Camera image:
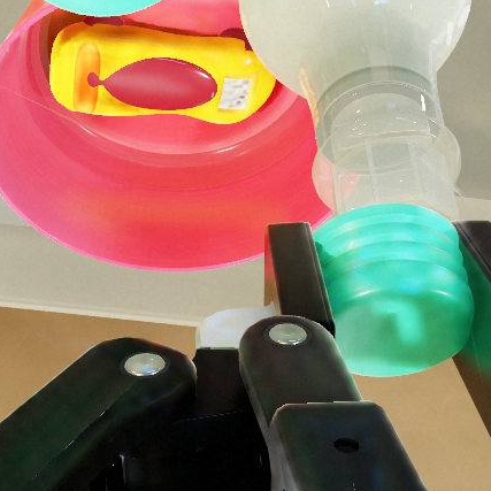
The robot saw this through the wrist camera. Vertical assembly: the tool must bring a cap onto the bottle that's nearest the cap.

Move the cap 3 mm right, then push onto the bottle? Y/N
No. Tilt the cap's back end 2° to the near side, pivoting on its leading end. Then make that move, and guide it straight on.
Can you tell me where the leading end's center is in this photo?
[379, 251]
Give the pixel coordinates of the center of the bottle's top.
[398, 235]
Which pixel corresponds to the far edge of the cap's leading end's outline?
[388, 296]
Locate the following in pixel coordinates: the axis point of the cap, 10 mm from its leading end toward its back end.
[387, 301]
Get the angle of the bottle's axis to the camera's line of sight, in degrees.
49
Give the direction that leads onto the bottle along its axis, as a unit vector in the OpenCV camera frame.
[0.01, -0.75, 0.66]
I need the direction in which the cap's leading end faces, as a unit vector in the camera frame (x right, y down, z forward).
[-0.01, -0.78, 0.63]
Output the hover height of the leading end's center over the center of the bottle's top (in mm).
2
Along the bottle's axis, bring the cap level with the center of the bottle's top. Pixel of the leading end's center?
[377, 241]
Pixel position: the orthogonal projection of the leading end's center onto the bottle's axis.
[400, 246]
